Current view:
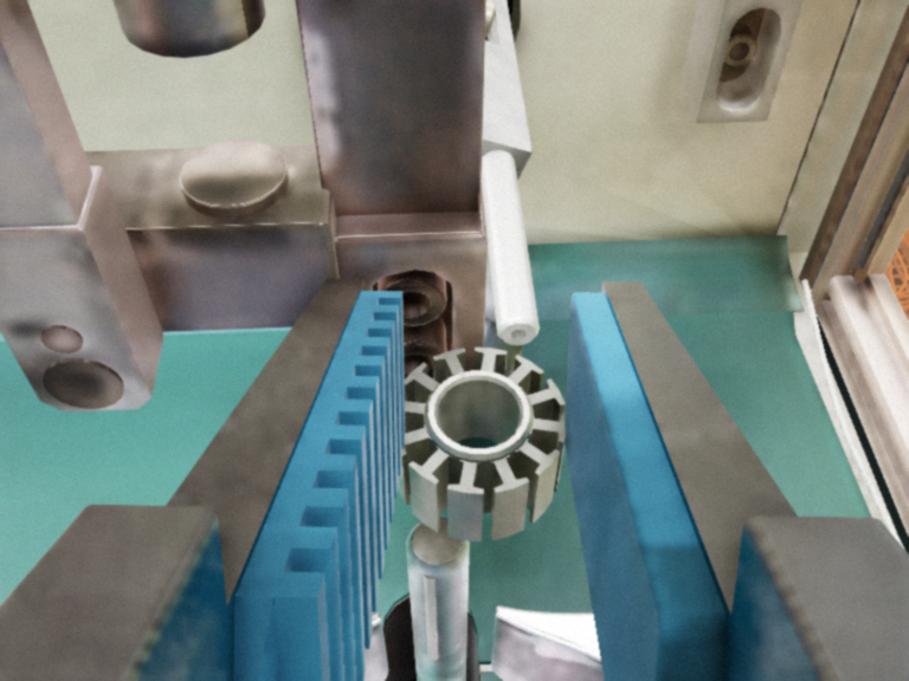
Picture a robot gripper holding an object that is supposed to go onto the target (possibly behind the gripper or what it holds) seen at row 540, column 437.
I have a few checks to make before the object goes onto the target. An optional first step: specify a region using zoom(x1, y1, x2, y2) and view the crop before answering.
zoom(350, 350, 610, 610)
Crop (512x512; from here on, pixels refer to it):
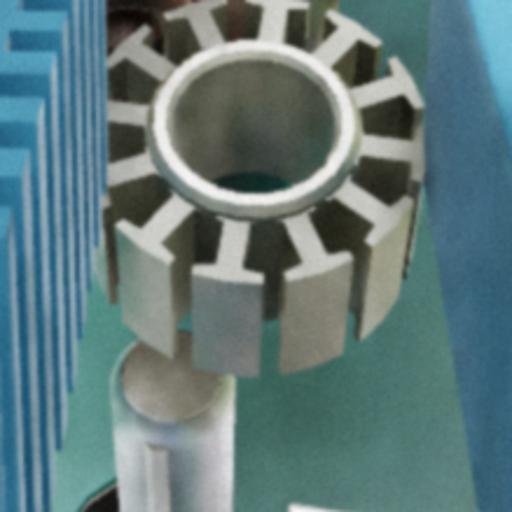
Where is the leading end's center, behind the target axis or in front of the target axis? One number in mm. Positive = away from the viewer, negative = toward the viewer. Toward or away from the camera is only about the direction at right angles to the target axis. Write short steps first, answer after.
Leading end at (250, 239), target at (172, 374)
Gap along the axis ≈ 11.4 mm
Pushed straight on, it lands at (246, 343)
Its miss has a component of 31.1 px away from the viewer
Scale that way ≈ 15.13 px/mm
Offset = 31.1 / 15.13 = 2.1 mm
Answer: +2.1
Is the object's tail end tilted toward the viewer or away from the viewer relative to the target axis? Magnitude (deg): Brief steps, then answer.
If it were straight, the object would be seen about 33° from end-on
It's seen about 31° from end-on
Its tail end leans 33 - 31 = 2° toward the viewer, so its leading end points away from the viewer
Answer: Toward, 2°
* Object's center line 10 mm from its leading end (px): (253, 135)
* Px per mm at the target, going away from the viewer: 15.3
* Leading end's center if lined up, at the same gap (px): (169, 271)
